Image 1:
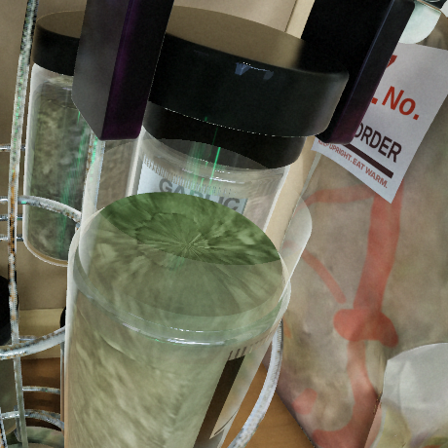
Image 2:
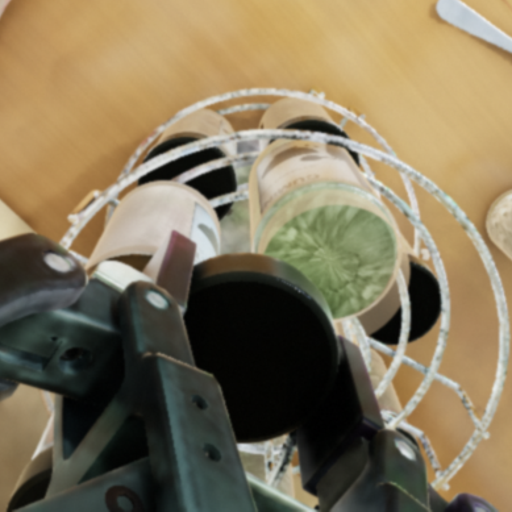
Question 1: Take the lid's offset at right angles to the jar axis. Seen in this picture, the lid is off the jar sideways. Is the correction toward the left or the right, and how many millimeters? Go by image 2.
Toward the right, 25.4 mm
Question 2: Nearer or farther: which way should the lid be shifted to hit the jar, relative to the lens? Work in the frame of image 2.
Nearer
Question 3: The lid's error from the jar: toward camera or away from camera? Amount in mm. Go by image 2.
Away from camera, 7.4 mm.
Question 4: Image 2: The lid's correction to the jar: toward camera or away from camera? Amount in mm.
Toward camera, 7.4 mm.
